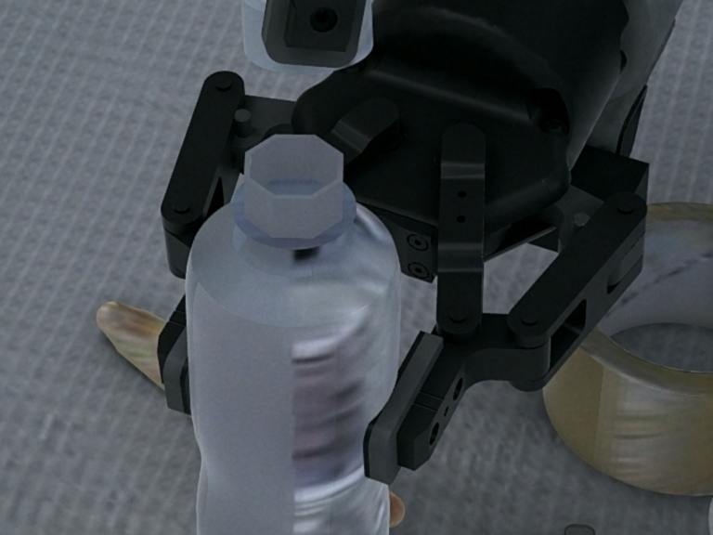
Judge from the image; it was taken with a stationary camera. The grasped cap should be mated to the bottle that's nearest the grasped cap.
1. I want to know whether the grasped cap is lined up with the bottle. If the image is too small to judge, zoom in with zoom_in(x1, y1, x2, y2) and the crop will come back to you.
zoom_in(180, 0, 500, 320)
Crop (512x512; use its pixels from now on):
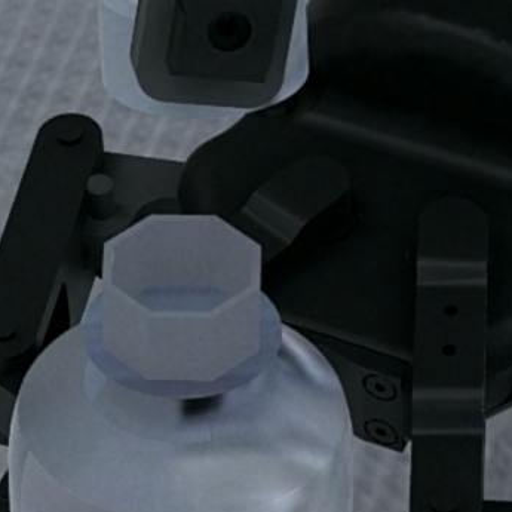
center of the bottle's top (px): (182, 264)
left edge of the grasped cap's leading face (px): (102, 78)
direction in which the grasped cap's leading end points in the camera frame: [0.04, 0.86, 0.50]
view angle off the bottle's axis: 50°
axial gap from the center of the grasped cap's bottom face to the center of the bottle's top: 26.3 mm
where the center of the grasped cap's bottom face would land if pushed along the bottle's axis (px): (204, 207)
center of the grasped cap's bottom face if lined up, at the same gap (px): (182, 130)
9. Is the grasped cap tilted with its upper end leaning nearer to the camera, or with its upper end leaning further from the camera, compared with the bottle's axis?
further
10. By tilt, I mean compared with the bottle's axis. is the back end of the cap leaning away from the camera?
yes
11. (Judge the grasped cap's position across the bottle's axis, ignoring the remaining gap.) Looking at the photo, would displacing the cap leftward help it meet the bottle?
Yes
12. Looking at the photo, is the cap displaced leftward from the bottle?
No
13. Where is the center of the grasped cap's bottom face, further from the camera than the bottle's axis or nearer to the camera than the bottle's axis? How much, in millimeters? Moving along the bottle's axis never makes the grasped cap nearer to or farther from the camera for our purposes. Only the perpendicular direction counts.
further, 14.0 mm
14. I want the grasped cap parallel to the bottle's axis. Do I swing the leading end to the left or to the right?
left
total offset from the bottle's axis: 14.4 mm
